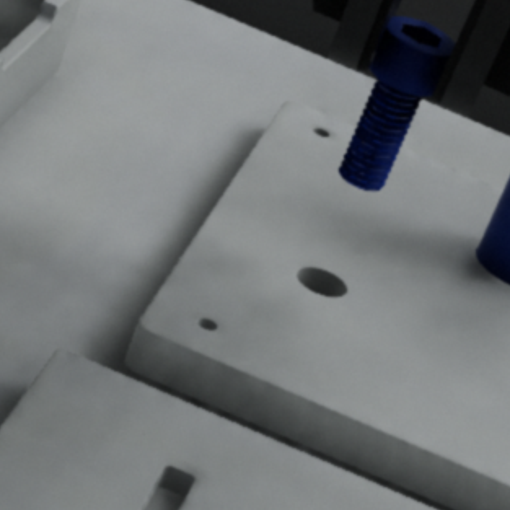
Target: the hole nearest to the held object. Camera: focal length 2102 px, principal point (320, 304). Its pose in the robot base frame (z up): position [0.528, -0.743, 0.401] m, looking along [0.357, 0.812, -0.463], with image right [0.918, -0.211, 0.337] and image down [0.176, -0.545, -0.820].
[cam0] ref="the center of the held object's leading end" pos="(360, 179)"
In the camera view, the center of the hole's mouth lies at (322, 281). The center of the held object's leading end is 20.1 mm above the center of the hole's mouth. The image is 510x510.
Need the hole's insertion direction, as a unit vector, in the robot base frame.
[0.00, 0.00, -1.00]

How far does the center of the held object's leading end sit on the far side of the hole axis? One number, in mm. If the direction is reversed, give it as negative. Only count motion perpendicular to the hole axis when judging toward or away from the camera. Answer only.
1.5

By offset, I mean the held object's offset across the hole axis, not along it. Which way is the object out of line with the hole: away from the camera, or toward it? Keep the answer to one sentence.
It is out of line away from the camera.

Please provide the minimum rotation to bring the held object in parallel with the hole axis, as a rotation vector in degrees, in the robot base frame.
[-2, 0, 0]

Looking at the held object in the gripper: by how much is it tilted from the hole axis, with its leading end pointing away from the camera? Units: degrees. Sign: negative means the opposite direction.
2

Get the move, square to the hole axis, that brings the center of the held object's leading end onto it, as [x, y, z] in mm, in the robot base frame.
[-0.1, -1.6, 0.0]

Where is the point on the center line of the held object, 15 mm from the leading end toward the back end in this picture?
(392, 104)

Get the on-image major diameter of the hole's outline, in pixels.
52

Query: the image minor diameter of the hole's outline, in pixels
24

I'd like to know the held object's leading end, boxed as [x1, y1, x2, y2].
[337, 165, 383, 192]

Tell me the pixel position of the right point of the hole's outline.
(346, 291)

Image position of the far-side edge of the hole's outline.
(326, 270)

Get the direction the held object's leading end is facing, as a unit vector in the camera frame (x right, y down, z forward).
[-0.34, 0.80, 0.49]

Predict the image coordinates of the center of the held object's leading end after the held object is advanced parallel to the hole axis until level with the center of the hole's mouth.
(320, 276)

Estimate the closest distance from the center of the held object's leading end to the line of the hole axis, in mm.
1.6
